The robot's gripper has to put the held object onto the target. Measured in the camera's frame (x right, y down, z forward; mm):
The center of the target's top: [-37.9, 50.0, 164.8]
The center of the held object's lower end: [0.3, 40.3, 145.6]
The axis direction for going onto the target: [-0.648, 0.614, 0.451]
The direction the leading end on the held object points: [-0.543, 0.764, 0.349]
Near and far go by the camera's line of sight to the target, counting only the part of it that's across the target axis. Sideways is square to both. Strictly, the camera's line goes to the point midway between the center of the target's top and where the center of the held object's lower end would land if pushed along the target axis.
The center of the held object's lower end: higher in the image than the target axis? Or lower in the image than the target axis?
Lower

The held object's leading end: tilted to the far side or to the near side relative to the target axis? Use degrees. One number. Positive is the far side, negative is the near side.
-4

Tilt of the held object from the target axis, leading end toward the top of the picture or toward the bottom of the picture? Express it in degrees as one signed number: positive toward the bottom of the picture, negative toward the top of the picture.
11

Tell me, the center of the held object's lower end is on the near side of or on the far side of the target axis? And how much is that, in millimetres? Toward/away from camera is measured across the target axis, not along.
Far side, 2 mm
